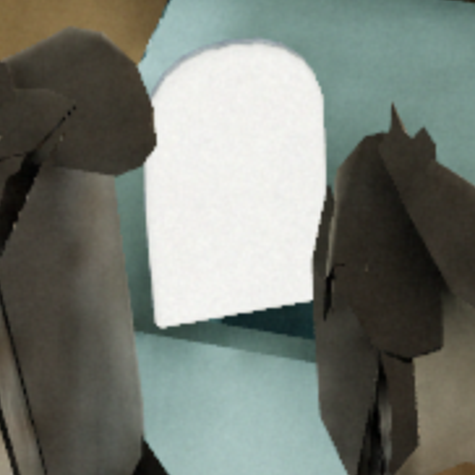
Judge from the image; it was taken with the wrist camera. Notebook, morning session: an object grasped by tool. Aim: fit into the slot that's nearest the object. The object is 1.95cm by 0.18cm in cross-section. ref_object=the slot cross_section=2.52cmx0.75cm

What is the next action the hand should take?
Twist the object 26° clockwise, as seen from its rear end. Shift the object 8.5 mm right. Then push it straight in.

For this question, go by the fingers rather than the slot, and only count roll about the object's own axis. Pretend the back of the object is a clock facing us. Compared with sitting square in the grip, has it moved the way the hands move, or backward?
It has moved backward, 14°.

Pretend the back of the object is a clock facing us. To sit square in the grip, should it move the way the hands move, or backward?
It should move the way the hands move, 14°.

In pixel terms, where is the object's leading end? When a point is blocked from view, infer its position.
(238, 308)

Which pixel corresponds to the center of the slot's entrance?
(312, 314)

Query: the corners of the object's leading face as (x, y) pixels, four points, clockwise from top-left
(154, 317), (317, 288), (321, 299), (157, 329)

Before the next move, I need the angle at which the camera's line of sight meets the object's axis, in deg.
42

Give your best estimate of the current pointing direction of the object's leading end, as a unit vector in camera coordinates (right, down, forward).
[-0.03, 0.64, 0.77]

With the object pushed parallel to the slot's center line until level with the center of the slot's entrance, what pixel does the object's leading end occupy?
(239, 317)

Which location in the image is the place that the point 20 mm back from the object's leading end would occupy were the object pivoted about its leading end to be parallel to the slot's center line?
(236, 181)

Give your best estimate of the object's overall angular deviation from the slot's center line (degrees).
1
